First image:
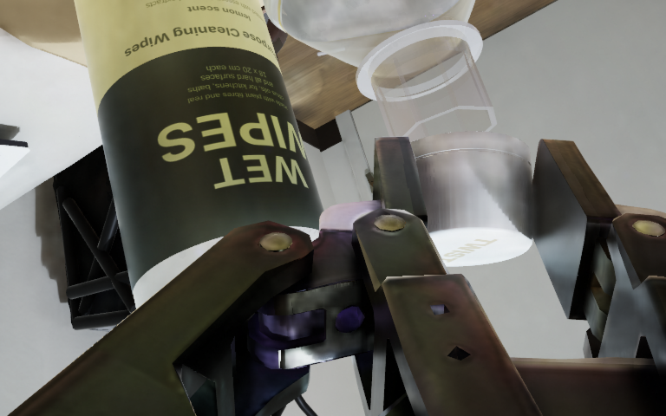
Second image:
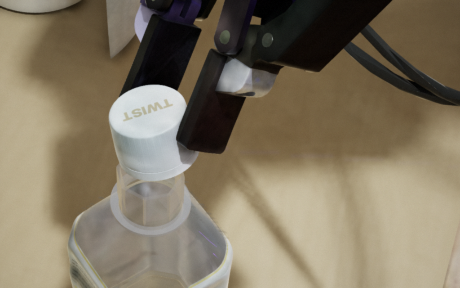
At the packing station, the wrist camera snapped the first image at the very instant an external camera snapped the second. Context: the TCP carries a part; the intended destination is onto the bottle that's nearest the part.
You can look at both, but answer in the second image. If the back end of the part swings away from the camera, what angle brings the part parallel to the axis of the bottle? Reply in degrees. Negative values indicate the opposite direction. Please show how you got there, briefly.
Leading end at (159, 150)
20 mm back along its center line: (148, 113)
If it were straight, that would be at (159, 119)
The difference has a component of 7.2 px further from the camera
At about 2.14 px/mm, that's 7.2 / 2.14 = 3.4 mm
Its back end leans asin(3.4 / 20) = 10° that way, so its leading end points nearer to the camera
=> -10
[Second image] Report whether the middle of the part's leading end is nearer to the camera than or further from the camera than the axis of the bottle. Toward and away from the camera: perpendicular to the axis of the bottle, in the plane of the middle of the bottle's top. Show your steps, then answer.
The second image: leading end at (159, 150), bottle at (150, 172)
The first image: leading end at (458, 160), bottle at (446, 134)
Let g be the gap along the axis, d the offset away from the second image's camera, and s the offset to the right in the second image
s ≈ 3.2 mm
In the second image it looks 8.2 mm out along the axis: 0.57 g + 0.82 d = 8.2
In the first image it looks 6.5 mm out along the axis: 0.91 g - 0.34 d - 0.22 s = 6.5
Solving: g = 9.3 mm, d = 3.6 mm
=> Further
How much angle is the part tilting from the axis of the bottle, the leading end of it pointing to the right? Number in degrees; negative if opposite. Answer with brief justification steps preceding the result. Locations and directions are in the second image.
Leading end at (159, 150)
20 mm back along its center line: (148, 113)
If it were straight, that would be at (159, 119)
The difference has a component of 11.1 px to the left
At about 2.7 px/mm, that's 11.1 / 2.7 = 4.1 mm
Its back end leans asin(4.1 / 20) = 12° that way, so its leading end points to the right
=> 12
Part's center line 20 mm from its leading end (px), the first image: (464, 243)
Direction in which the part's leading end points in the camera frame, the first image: [-0.01, -0.94, 0.33]
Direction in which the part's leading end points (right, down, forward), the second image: [0.16, 0.71, 0.69]
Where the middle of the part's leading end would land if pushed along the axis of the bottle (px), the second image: (158, 164)
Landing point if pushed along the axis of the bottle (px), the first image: (446, 126)
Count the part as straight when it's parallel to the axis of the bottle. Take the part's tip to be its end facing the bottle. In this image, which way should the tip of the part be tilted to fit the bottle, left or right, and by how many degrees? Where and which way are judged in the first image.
Left, 15 degrees
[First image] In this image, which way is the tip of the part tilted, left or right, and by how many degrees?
Right, 15 degrees
